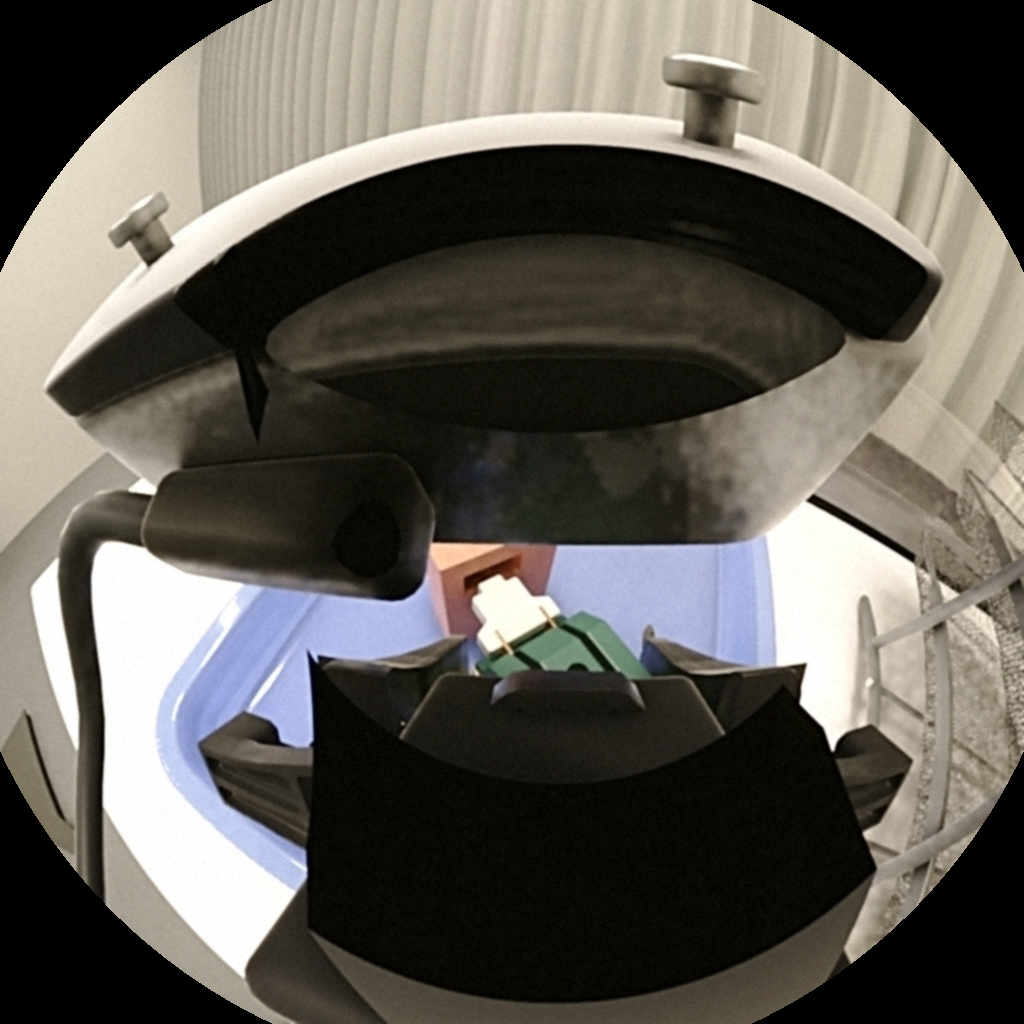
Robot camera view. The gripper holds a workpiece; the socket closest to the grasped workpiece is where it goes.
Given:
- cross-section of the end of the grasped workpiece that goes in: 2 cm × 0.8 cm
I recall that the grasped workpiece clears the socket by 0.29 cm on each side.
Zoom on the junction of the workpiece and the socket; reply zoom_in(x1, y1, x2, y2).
zoom_in(400, 510, 600, 710)
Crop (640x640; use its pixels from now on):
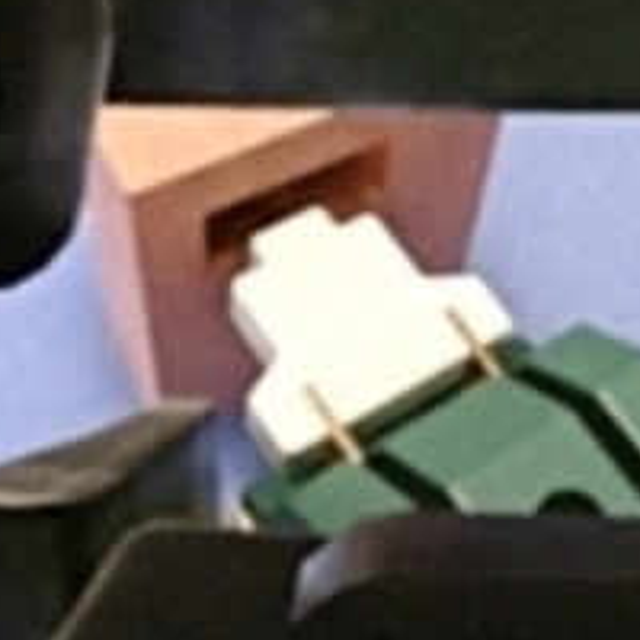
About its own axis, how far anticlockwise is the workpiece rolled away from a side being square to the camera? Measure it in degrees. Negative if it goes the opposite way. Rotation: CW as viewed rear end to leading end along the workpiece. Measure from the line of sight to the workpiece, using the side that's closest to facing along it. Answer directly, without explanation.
-21
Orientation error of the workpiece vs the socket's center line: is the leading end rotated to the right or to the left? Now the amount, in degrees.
left, 3°
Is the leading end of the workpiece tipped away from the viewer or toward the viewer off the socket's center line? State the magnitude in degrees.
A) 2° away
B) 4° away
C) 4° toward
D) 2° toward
C
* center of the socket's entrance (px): (298, 207)
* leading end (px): (283, 237)
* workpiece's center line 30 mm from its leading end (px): (421, 429)
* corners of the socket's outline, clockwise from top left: (202, 215), (391, 136), (382, 200), (206, 276)
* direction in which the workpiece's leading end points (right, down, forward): [-0.55, -0.66, 0.51]
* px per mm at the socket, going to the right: 8.0
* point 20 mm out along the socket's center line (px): (379, 332)
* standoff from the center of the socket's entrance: 2.5 mm
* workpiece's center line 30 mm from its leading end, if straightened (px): (408, 433)
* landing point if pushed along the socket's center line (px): (273, 222)
